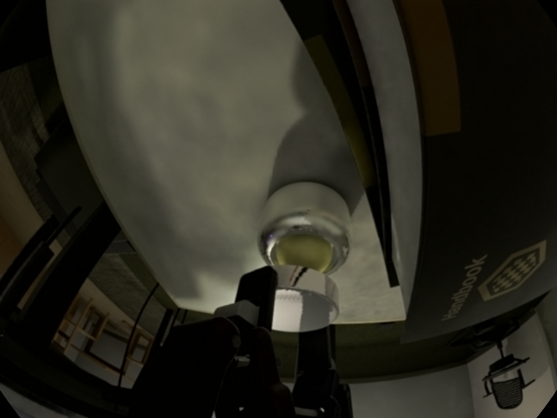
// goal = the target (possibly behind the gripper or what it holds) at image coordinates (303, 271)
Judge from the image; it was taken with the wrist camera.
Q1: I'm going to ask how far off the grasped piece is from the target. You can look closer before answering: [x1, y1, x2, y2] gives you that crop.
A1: [230, 210, 360, 340]
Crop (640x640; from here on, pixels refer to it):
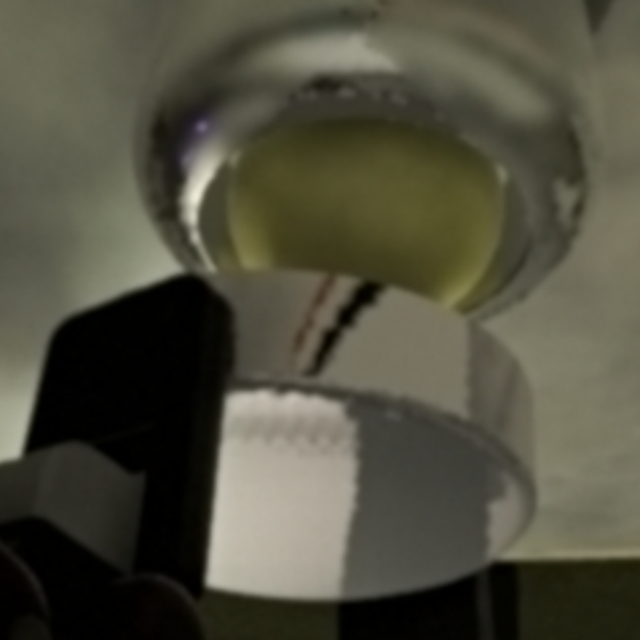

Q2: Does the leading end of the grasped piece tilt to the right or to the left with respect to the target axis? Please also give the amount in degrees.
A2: Left, 0.4°

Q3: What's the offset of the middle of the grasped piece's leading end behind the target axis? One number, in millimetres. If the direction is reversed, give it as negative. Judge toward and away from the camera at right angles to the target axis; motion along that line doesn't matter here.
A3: 0

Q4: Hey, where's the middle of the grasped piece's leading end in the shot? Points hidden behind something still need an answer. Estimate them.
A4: [291, 413]

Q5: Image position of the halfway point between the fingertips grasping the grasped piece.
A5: [293, 419]

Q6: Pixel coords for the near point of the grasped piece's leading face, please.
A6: [299, 270]

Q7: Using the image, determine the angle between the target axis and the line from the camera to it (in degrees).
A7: 53.9°

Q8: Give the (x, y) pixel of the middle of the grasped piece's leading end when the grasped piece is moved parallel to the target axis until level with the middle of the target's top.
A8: [304, 298]
